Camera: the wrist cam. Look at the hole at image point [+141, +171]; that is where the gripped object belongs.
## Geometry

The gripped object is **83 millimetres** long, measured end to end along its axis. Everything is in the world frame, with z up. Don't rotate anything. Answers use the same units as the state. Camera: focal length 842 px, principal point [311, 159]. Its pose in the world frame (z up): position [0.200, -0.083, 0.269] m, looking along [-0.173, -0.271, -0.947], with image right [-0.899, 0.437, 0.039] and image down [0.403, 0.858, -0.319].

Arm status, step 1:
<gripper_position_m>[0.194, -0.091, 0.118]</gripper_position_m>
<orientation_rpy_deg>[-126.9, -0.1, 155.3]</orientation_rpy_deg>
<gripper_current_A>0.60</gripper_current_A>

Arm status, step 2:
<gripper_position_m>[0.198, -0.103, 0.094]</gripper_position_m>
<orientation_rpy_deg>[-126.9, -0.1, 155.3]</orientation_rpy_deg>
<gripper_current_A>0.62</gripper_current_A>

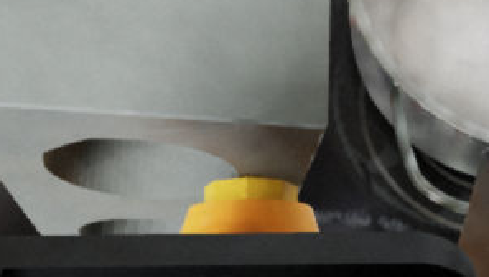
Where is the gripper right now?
[0.198, -0.103, 0.094]
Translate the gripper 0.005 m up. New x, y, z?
[0.198, -0.103, 0.099]
